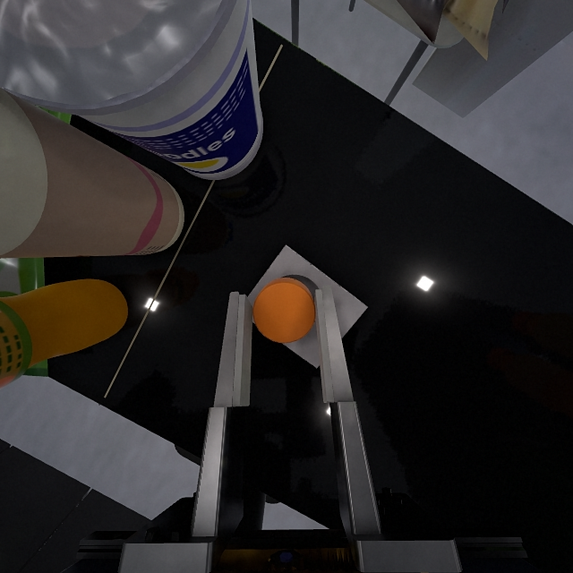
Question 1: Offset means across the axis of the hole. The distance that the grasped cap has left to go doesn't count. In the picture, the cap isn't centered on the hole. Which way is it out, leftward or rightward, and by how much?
Leftward, 4.8 mm
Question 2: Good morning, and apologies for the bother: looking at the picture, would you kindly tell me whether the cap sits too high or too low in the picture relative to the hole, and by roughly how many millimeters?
Too high, by 1.5 mm
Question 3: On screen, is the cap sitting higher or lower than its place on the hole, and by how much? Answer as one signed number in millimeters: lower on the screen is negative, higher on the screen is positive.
+1.5 mm
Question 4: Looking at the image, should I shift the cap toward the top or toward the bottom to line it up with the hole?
Shift it toward the bottom of the image.
